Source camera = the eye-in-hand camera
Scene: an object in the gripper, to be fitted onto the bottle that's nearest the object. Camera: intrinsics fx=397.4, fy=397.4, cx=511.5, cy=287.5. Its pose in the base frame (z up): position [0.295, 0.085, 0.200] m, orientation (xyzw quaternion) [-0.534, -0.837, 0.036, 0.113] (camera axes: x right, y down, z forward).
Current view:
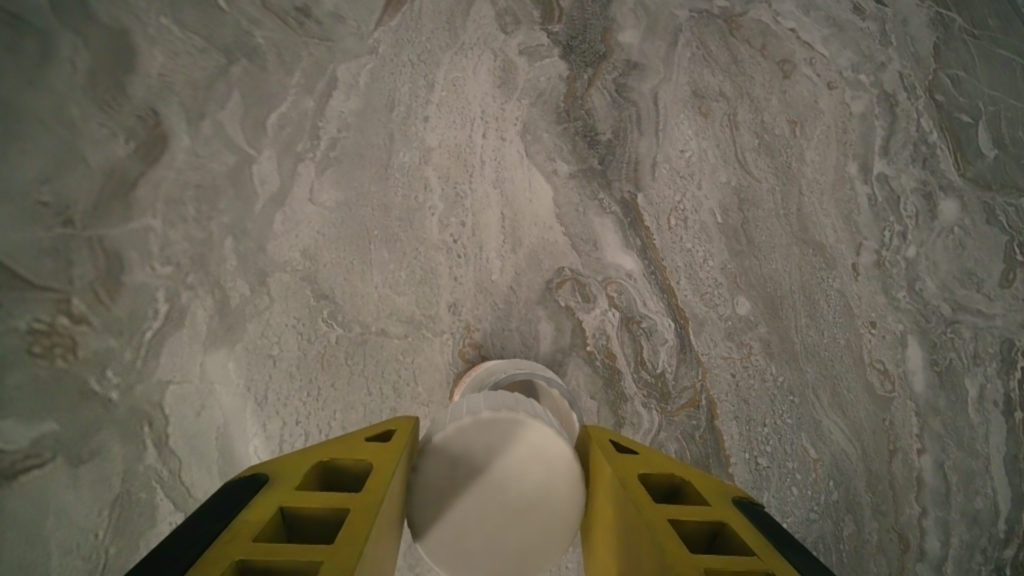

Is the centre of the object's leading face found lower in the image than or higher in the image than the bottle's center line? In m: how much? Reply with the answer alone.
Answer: 0.0067 m lower
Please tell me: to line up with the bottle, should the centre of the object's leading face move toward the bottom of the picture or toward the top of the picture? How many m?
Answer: 0.0067 m up
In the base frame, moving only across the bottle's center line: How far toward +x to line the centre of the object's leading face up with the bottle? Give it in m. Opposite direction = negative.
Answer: -0.0105
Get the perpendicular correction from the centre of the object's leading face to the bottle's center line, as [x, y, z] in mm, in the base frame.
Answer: [-10.5, 7.2, 0.0]
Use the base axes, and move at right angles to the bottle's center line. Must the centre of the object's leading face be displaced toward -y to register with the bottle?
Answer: No
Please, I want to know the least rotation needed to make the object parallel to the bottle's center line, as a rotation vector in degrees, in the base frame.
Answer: [2, -11, 0]
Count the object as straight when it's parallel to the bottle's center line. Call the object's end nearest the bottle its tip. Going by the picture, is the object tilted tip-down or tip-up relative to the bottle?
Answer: tip-up
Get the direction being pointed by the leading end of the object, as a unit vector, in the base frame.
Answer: [-0.20, -0.03, -0.98]
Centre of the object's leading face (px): (494, 469)
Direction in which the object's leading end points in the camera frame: [-0.09, -0.01, 1.00]
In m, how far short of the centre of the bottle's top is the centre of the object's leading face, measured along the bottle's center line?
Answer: Unclear from nearly end-on: probably 0.0000 to 0.0130 m. A look from the side would settle it.
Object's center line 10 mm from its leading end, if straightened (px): (498, 480)
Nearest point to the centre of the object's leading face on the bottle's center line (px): (535, 441)
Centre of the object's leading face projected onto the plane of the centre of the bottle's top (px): (490, 459)
